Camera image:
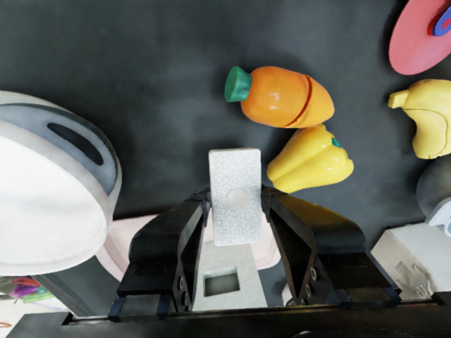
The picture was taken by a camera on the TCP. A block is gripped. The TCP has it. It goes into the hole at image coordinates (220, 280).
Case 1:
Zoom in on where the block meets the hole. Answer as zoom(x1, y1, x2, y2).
zoom(80, 88, 330, 338)
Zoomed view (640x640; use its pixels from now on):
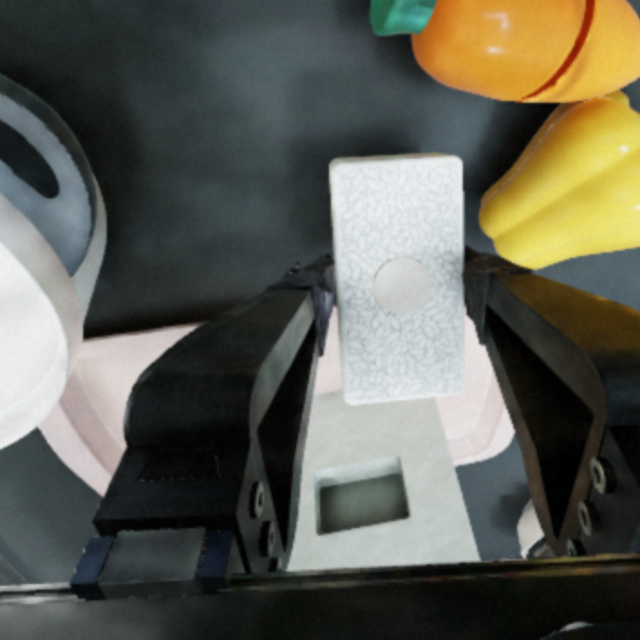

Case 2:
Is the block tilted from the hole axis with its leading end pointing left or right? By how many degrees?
4 deg left

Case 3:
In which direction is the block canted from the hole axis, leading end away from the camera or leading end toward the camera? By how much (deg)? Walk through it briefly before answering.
If it were straight, the block would be seen about 33° from end-on
It's seen about 60° from end-on
Its tail end leans 60 - 33 = 27° away from the camera, so its leading end points toward the camera
So: 27 deg toward
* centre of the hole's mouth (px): (360, 493)
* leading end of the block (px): (399, 381)
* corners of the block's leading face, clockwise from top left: (342, 369), (443, 358), (465, 395), (346, 409)
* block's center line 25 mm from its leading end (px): (396, 306)
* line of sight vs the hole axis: 23 deg
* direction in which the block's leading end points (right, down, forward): [0.05, 0.99, 0.16]
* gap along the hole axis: 72.5 mm
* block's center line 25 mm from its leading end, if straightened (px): (396, 330)
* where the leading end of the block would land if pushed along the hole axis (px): (406, 485)
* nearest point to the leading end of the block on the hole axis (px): (340, 391)
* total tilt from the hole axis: 27 deg
